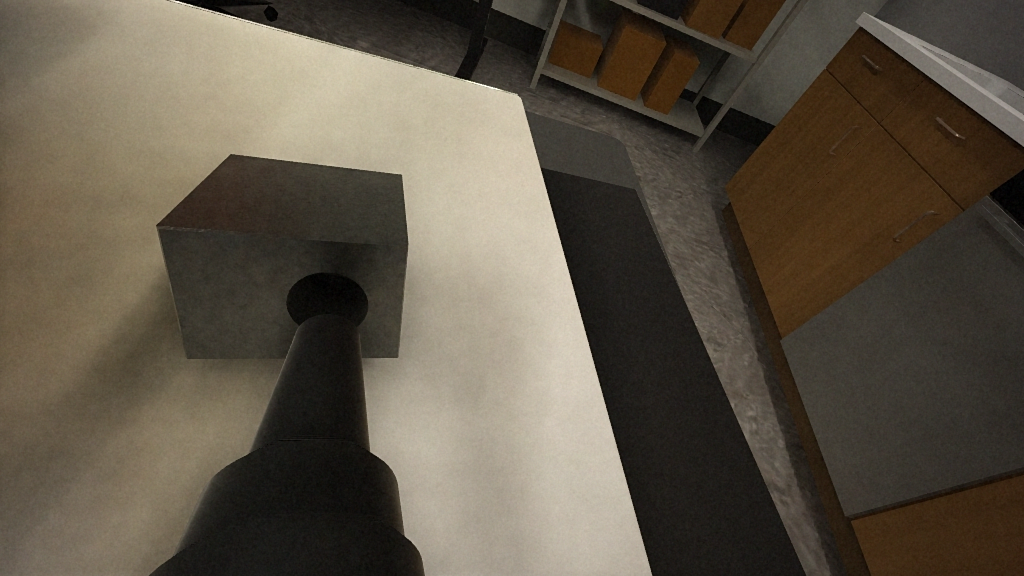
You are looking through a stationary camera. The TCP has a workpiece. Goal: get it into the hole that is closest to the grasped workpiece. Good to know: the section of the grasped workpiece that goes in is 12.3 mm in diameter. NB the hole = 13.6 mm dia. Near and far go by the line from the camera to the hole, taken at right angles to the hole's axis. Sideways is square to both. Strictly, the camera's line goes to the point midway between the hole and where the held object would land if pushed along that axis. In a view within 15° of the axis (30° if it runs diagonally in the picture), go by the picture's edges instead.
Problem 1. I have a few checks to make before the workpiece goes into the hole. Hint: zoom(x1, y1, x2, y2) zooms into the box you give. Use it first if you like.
zoom(160, 200, 490, 530)
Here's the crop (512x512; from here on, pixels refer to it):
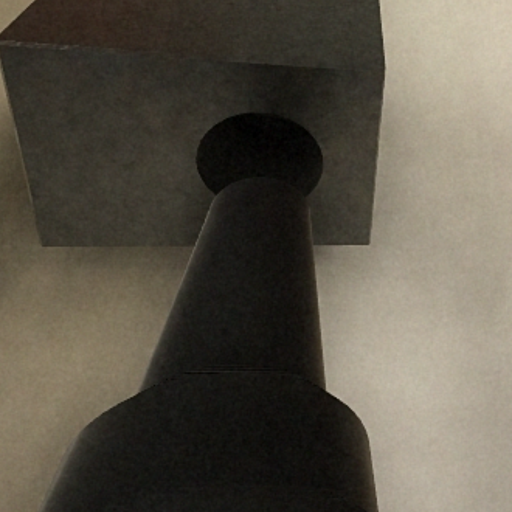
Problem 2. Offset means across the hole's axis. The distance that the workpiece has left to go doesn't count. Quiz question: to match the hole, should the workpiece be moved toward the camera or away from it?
Toward it
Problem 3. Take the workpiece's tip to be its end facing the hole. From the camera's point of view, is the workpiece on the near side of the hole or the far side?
The far side.
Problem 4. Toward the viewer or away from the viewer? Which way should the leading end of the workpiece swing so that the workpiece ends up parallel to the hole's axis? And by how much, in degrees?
0°
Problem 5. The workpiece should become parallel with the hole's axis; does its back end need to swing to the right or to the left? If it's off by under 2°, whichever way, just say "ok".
ok
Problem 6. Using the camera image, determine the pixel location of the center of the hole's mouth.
(261, 163)
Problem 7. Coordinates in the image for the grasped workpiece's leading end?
(261, 214)
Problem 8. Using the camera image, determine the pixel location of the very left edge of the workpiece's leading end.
(208, 209)
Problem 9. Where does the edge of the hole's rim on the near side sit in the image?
(270, 113)
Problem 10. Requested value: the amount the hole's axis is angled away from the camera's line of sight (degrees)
35°
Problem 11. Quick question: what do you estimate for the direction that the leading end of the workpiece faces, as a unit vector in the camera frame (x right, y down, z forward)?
[-0.26, -0.53, 0.81]
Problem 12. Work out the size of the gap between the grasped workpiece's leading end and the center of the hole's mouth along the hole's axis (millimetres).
7 mm
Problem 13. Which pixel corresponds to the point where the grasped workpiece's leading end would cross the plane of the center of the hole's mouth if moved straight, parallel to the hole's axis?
(267, 175)
